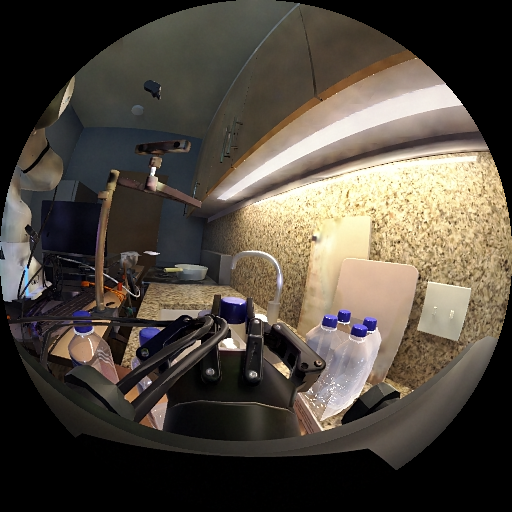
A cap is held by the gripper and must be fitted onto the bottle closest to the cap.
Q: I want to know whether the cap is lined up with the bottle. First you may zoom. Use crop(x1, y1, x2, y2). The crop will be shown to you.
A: crop(200, 280, 300, 380)
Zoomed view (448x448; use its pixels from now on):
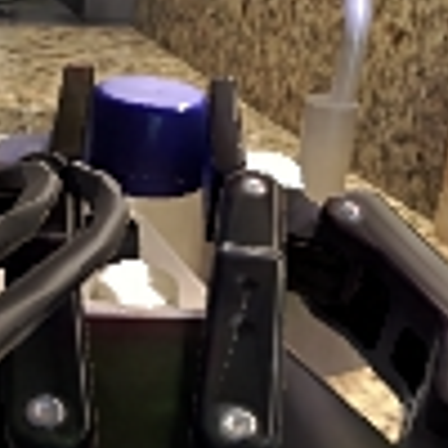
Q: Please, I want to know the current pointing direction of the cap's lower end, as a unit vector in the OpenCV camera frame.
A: [-0.11, 0.99, -0.01]
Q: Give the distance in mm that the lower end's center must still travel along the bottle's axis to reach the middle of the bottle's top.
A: 37.1 mm
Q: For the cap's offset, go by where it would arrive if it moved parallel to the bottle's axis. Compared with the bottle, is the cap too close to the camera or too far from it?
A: Too close
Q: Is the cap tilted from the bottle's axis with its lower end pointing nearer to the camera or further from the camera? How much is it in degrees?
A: nearer, 2 deg
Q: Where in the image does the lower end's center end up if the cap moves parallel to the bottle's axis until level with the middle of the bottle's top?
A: (133, 305)
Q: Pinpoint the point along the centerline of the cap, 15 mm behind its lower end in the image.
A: (149, 117)
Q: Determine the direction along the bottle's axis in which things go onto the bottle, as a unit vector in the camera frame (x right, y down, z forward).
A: [-0.11, 0.99, 0.03]
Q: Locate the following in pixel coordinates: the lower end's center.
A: (143, 176)
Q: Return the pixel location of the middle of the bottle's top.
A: (135, 283)
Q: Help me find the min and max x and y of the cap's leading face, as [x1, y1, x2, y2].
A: [82, 155, 204, 200]
